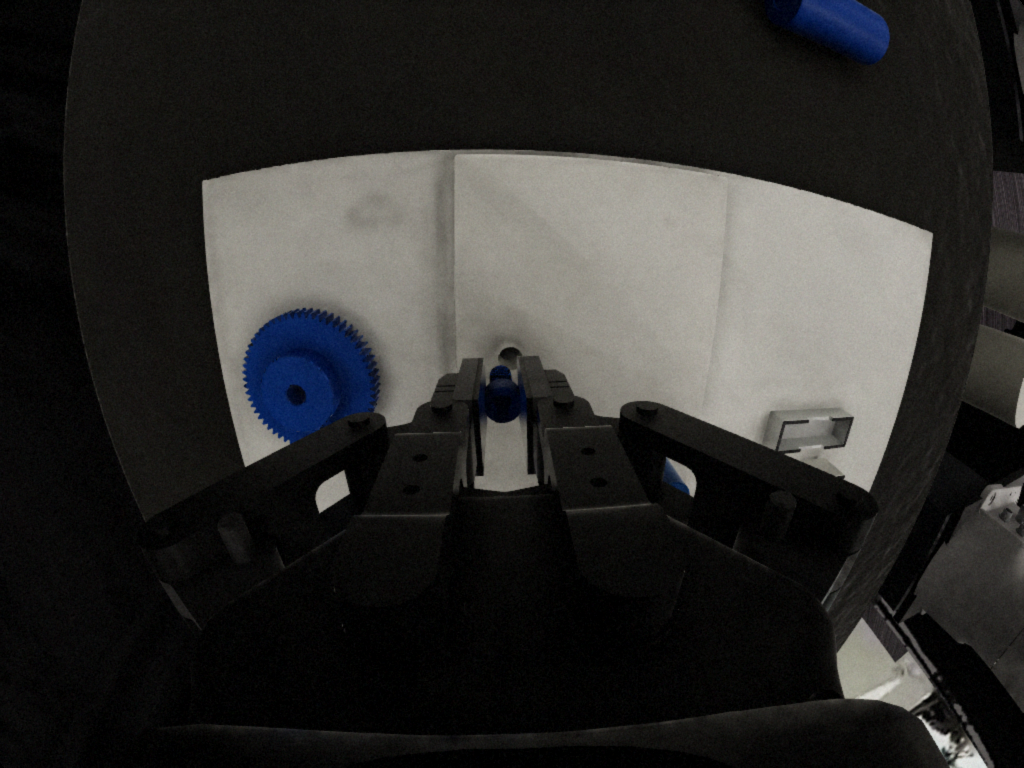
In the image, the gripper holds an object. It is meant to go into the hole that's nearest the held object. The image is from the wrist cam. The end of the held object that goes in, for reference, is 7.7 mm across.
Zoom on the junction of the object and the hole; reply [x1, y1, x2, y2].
[450, 330, 550, 430]
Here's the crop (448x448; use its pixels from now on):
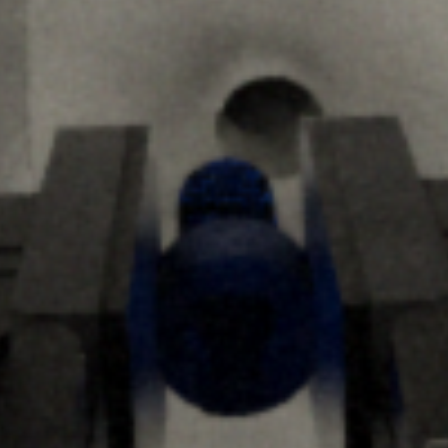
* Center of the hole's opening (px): [270, 130]
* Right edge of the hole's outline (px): [323, 123]
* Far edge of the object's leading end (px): [232, 247]
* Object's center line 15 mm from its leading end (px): [231, 274]
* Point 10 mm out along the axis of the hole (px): [277, 169]
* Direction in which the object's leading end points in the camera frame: [-0.05, -0.37, 0.93]
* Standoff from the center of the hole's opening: 8 mm
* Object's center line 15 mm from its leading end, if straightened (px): [232, 272]
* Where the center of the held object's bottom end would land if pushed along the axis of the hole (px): [222, 170]
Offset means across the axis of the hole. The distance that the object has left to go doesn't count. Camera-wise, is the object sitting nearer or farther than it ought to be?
farther
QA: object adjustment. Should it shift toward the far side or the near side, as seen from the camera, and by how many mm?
Near side, 3 mm
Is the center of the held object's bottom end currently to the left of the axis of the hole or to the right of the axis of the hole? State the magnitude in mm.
4 mm left
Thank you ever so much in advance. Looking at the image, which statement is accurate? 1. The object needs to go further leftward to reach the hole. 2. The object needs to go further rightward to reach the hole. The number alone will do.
2
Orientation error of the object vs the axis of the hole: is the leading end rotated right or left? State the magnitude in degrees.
0.2 degrees right
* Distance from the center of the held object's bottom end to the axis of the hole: 5 mm
